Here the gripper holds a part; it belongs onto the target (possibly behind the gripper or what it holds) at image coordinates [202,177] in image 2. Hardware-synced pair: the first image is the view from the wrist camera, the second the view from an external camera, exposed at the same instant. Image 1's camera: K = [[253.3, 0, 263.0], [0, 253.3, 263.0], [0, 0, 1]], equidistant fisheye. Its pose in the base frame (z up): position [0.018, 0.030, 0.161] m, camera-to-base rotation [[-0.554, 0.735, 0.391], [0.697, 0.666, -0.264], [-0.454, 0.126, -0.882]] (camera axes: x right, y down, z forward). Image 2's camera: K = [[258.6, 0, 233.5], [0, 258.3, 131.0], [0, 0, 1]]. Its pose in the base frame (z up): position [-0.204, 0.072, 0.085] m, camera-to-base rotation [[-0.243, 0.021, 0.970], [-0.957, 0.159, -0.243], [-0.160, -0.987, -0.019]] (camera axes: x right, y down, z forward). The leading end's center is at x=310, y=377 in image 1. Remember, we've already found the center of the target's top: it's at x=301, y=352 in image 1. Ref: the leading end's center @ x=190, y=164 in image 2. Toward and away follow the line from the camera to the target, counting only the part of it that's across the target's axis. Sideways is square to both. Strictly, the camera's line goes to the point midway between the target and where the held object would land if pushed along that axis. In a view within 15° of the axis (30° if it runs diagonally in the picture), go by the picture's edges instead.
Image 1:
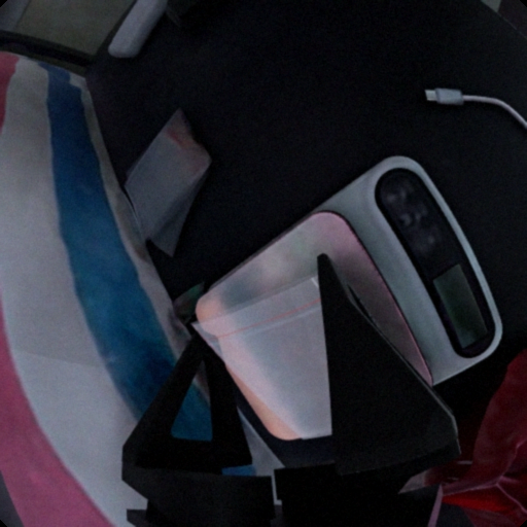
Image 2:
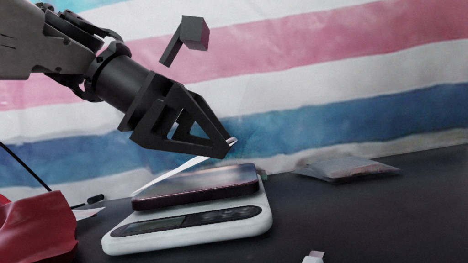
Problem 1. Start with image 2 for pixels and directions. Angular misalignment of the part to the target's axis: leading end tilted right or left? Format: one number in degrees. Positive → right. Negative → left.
16
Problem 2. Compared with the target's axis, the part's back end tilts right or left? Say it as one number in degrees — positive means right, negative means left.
-16
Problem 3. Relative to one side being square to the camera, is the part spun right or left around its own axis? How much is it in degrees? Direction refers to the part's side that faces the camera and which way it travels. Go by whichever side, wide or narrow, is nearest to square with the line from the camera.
Left, 17°
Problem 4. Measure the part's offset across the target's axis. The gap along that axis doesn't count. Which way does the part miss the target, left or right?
left
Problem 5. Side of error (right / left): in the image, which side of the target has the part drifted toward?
Left
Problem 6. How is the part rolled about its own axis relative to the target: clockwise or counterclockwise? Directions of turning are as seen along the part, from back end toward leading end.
Clockwise
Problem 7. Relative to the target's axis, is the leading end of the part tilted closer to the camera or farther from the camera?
Closer
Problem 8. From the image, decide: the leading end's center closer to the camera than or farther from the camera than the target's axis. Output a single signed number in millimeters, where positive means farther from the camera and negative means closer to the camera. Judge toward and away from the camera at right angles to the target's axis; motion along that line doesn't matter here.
-5.7
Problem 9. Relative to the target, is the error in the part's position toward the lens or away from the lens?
Toward the lens
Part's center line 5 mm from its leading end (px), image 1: x=309, y=383
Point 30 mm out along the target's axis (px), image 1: x=281, y=378
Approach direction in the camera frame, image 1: [0.45, -0.13, 0.88]
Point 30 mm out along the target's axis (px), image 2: x=198, y=152
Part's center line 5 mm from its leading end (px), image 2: x=188, y=160
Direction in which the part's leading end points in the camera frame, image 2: [0.43, 0.90, 0.01]
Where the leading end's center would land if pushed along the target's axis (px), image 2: x=192, y=180
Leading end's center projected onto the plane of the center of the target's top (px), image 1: x=320, y=360
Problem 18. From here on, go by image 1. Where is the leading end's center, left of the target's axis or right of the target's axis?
Right
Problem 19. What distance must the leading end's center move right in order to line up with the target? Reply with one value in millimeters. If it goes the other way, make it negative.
-12.1
